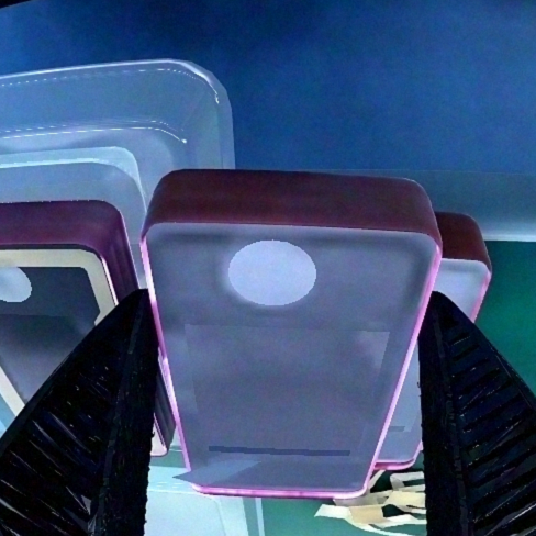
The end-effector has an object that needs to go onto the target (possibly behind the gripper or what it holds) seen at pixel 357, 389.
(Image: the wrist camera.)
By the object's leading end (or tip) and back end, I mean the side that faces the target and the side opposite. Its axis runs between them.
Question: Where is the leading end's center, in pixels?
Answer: (284, 356)
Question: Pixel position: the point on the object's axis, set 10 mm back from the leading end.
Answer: (283, 388)
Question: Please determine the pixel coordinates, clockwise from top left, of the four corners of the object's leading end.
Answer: (153, 166), (432, 177), (358, 462), (199, 456)
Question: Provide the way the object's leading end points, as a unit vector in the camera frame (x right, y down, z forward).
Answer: [0.02, -0.74, 0.68]
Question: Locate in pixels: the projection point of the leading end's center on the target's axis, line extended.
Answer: (357, 397)
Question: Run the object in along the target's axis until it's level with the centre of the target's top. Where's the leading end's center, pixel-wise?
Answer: (284, 348)
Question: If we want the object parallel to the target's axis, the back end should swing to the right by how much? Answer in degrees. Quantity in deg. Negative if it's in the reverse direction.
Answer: -1
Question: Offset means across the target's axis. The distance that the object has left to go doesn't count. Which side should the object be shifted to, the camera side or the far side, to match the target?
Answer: The far side, 19 mm.
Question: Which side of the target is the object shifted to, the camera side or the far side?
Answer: The camera side, 19 mm.
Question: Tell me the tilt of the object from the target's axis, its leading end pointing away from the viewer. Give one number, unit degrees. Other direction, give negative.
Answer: 2
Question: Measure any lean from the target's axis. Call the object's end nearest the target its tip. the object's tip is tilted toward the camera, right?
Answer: no
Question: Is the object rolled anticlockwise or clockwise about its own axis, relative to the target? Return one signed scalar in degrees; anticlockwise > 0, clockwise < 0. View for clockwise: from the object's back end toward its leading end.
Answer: 0
